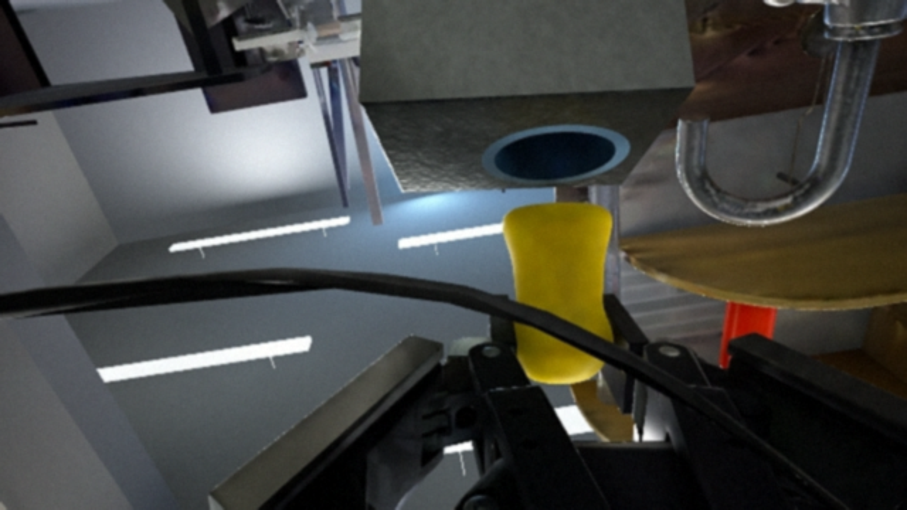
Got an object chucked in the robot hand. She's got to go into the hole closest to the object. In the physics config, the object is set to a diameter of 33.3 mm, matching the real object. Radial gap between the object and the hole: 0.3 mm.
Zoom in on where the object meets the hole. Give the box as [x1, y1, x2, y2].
[370, 70, 770, 470]
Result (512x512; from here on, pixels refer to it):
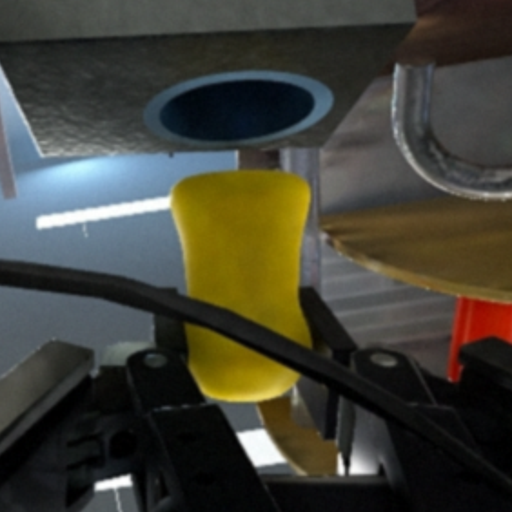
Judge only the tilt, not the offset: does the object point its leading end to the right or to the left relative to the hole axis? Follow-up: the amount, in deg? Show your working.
Leading end at (237, 183)
50 mm back along its center line: (242, 391)
If it were straight, that would be at (250, 393)
The difference has a component of 7.4 px to the left
At about 4.42 px/mm, that's 7.4 / 4.42 = 1.7 mm
Its back end leans asin(1.7 / 50) = 2° that way, so its leading end points to the right
Answer: 2 degrees right
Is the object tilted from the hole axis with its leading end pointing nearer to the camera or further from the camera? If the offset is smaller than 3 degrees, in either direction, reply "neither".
Nearer
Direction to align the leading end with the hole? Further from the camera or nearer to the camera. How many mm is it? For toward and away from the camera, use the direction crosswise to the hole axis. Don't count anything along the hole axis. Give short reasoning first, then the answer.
Leading end at (237, 183), hole at (234, 113)
Gap along the axis ≈ 11.4 mm
Pushed straight in, it lands at (234, 139)
Its miss has a component of 25.7 px further from the camera
Scale that way ≈ 1.58 px/mm
Offset = 25.7 / 1.58 = 16.3 mm
Answer: 16.3 mm nearer
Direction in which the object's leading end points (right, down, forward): [0.00, -0.99, 0.12]
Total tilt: 6 degrees
